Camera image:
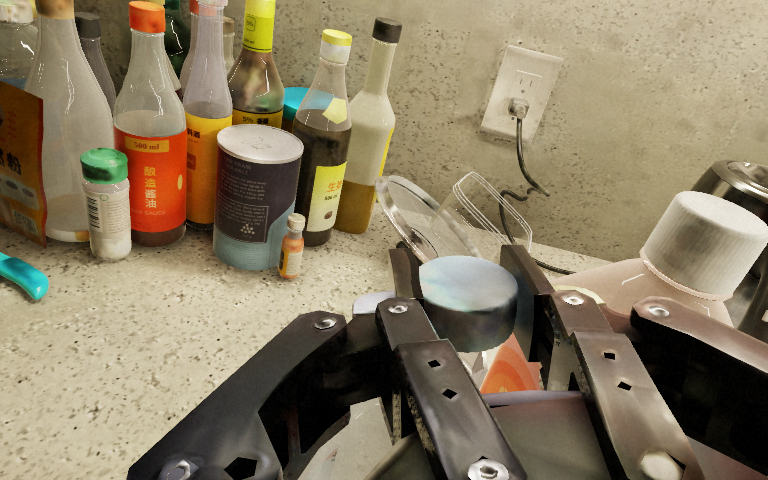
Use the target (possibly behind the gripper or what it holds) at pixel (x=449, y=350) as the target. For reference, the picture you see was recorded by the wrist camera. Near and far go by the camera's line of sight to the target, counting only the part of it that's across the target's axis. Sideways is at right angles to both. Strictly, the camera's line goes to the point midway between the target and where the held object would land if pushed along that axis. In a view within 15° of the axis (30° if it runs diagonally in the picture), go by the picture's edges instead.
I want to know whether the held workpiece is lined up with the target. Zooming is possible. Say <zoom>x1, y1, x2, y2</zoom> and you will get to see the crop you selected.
<zoom>380, 250, 550, 420</zoom>
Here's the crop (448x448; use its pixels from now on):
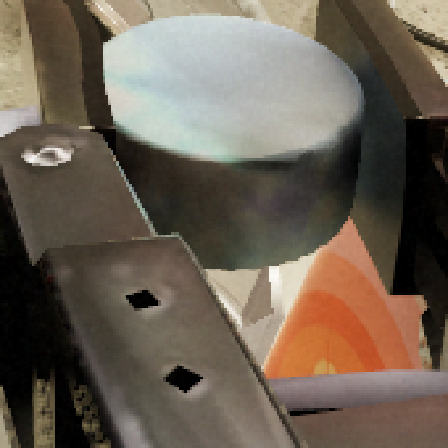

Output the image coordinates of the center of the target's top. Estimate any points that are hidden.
(183, 264)

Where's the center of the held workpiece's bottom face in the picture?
(213, 182)

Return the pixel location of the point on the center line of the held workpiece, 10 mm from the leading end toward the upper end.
(219, 112)

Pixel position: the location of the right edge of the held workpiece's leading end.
(351, 212)

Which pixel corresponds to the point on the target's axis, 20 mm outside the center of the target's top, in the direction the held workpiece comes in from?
(232, 143)

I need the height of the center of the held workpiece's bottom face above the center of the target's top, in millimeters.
13.4

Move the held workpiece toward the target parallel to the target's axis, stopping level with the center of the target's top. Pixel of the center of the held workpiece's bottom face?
(181, 262)

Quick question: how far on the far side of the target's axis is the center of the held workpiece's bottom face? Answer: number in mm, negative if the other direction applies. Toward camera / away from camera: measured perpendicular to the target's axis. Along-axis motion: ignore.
0.3

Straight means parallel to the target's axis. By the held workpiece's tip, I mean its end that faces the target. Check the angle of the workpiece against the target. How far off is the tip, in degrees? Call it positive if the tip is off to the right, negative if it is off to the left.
+13.3°

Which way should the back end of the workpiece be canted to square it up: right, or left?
It should be canted right.
